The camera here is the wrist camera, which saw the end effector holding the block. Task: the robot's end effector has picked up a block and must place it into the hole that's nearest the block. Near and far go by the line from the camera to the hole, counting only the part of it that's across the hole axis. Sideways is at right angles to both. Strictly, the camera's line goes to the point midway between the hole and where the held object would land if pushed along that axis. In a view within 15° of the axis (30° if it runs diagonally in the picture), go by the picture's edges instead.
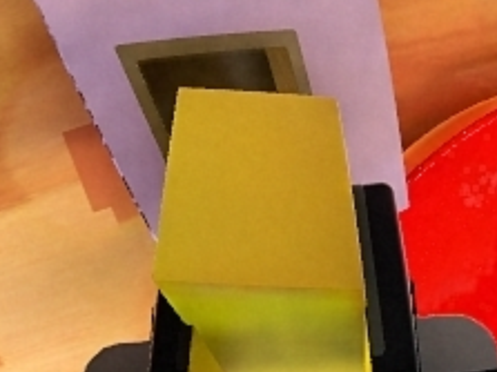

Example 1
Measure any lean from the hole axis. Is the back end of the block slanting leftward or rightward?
It slants leftward.
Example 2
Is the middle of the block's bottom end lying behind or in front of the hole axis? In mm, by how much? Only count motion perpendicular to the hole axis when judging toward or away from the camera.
Behind, 3.5 mm
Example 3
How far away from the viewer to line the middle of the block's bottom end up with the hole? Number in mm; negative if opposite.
-3.5
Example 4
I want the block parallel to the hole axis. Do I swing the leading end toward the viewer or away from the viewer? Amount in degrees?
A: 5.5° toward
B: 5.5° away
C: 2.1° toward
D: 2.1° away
B
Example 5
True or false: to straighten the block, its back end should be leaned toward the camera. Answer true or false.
true
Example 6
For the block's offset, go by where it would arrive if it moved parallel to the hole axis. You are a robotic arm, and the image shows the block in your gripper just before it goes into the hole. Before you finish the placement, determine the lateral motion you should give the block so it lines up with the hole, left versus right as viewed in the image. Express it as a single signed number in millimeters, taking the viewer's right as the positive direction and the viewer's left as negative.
-3.0 mm
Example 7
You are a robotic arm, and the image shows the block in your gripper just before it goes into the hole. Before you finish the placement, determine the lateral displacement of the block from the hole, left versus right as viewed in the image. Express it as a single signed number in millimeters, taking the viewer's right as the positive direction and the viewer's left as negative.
+3.0 mm
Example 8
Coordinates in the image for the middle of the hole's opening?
(242, 134)
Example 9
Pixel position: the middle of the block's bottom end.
(279, 162)
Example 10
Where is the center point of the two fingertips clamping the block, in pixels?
(285, 224)
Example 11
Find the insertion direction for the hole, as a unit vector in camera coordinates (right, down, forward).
[-0.29, -0.55, 0.78]
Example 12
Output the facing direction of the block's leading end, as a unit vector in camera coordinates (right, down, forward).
[0.02, -0.79, 0.62]
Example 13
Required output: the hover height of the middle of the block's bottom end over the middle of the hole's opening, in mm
11.3 mm
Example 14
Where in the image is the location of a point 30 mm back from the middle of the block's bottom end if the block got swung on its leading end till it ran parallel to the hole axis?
(345, 253)
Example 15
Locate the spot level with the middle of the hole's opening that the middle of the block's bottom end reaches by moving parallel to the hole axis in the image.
(261, 137)
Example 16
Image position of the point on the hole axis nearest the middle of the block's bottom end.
(259, 159)
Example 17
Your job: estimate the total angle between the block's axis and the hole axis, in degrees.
24.7°
